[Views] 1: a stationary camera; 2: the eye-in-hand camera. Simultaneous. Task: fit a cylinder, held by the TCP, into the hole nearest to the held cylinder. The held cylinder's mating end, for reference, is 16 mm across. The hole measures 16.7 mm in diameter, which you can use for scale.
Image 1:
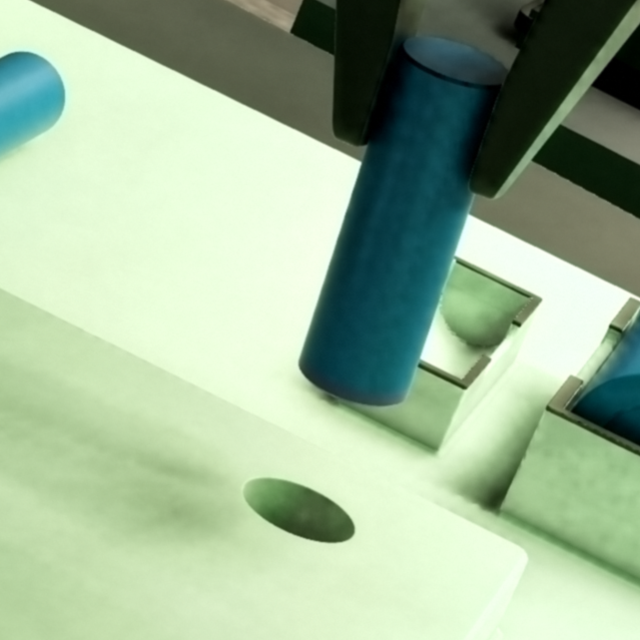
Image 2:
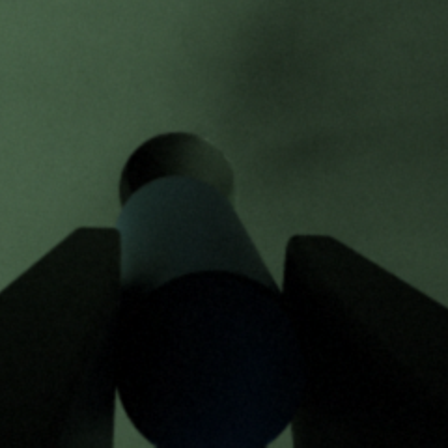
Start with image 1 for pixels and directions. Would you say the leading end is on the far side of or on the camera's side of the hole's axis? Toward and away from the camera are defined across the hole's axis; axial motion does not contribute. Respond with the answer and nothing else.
far side
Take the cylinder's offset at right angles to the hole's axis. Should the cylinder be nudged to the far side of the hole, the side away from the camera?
No
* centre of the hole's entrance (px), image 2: (178, 190)
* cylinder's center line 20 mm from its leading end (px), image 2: (188, 277)
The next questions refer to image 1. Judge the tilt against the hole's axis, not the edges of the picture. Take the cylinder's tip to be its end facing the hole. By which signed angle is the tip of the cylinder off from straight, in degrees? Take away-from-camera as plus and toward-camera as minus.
+2°
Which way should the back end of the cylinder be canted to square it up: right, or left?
It should be canted right.
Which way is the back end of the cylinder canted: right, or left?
It's canted left.
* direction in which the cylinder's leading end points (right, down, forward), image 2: [-0.05, 0.00, 1.00]
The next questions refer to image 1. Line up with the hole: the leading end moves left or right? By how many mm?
0.3 mm right
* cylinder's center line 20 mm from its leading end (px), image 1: (393, 254)
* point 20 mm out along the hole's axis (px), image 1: (351, 388)
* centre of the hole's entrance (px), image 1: (298, 509)
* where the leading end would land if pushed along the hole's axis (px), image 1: (298, 504)
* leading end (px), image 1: (352, 380)
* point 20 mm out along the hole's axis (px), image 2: (174, 224)
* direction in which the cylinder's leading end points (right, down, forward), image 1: [-0.30, 0.87, 0.39]
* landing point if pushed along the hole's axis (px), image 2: (181, 201)
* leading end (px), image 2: (177, 238)
